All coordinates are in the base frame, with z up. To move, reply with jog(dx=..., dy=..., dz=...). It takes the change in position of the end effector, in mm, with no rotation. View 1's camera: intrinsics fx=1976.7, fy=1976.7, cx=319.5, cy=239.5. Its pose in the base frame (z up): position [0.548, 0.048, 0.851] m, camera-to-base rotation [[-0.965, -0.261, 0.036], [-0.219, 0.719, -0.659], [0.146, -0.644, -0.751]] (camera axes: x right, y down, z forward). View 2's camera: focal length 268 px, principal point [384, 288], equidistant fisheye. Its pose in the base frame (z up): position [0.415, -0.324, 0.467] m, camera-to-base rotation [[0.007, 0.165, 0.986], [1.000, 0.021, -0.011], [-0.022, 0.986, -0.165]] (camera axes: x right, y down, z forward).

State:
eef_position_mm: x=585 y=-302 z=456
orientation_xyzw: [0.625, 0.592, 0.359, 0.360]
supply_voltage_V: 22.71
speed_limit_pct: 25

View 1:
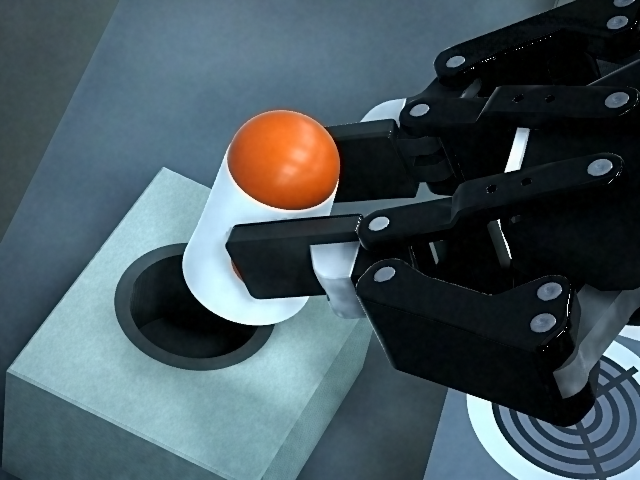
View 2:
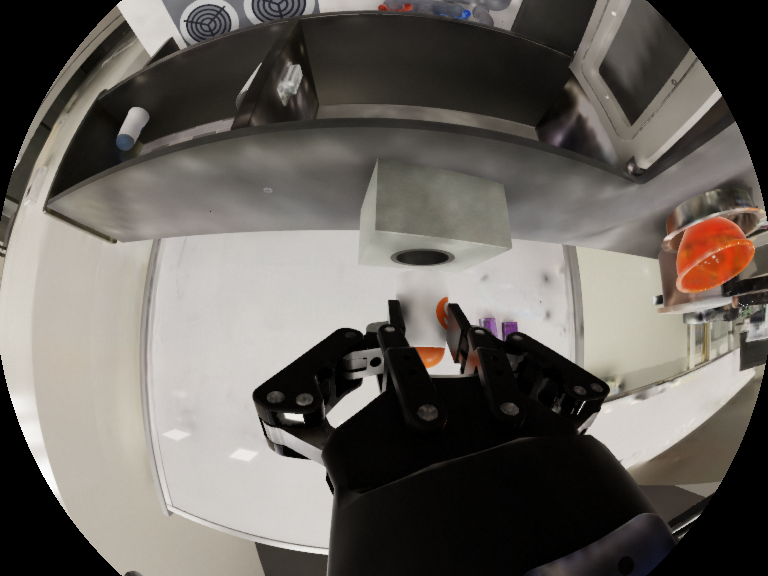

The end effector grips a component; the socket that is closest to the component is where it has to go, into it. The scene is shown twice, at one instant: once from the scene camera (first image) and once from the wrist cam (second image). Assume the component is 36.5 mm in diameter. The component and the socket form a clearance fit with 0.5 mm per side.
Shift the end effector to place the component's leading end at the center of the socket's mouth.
jog(dx=12, dy=2, dz=-17)
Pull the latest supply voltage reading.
22.71 V
